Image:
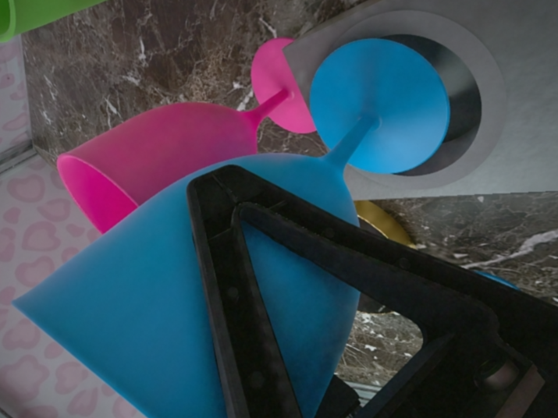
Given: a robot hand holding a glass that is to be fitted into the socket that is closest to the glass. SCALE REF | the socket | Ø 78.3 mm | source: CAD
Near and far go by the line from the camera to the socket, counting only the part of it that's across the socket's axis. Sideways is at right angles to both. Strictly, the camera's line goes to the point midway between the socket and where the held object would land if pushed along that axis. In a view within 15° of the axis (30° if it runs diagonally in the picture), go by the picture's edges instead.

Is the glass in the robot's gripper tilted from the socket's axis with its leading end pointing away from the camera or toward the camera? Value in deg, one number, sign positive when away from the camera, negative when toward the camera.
0.7
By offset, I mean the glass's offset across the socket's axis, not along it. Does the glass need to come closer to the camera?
Yes.
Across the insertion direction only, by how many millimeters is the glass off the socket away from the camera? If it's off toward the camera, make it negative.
+5.1 mm
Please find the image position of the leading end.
[373, 113]
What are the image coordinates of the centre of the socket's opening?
[397, 114]
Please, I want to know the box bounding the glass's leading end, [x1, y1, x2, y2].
[310, 38, 450, 172]
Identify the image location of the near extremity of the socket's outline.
[452, 51]
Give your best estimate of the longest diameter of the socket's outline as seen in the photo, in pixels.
153
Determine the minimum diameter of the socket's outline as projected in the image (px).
140
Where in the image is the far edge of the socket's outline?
[358, 157]
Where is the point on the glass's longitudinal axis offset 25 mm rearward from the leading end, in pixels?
[354, 136]
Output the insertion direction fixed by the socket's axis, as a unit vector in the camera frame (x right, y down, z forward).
[0.55, -0.62, 0.56]
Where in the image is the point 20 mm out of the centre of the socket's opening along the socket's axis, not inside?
[382, 132]
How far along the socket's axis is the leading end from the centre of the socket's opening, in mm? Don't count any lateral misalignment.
5.0 mm
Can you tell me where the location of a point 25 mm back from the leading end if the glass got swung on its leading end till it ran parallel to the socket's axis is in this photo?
[353, 136]
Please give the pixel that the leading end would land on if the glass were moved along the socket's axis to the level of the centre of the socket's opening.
[377, 109]
